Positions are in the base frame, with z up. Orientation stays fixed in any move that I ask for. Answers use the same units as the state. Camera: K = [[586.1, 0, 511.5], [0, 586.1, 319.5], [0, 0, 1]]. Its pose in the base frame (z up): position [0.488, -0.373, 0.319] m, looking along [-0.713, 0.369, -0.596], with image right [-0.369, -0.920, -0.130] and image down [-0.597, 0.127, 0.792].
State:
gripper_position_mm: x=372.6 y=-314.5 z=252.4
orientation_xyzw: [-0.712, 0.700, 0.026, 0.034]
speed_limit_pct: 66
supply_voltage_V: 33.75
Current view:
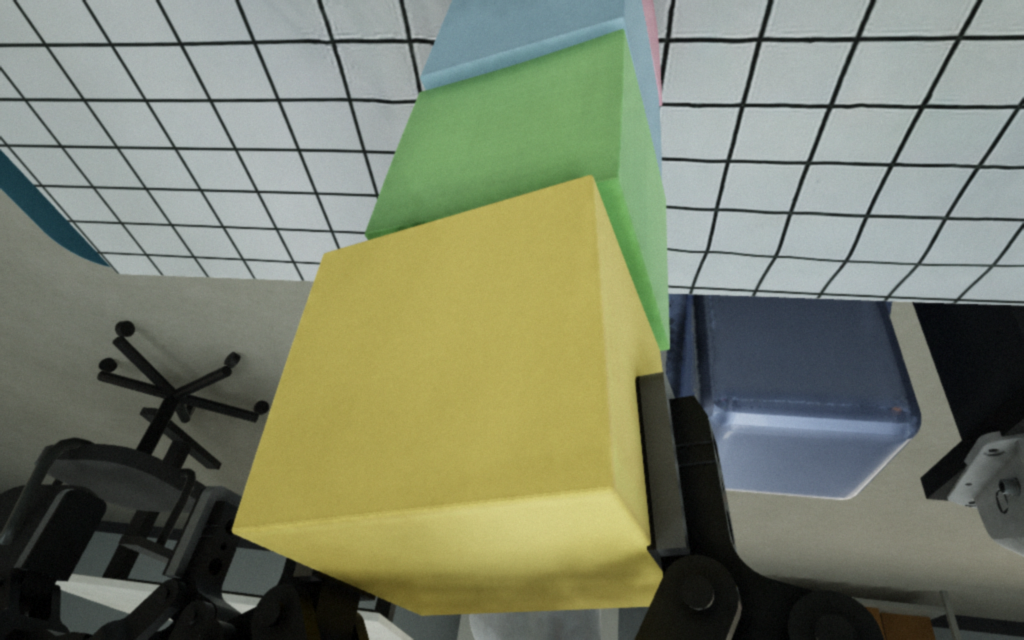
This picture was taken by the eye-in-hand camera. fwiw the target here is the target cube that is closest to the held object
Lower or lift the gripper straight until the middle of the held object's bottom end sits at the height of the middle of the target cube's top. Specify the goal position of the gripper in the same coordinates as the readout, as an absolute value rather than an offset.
x=372.6 y=-314.5 z=244.6
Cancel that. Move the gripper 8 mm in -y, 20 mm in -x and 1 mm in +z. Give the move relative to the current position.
x=-20.0 y=-8.0 z=1.0
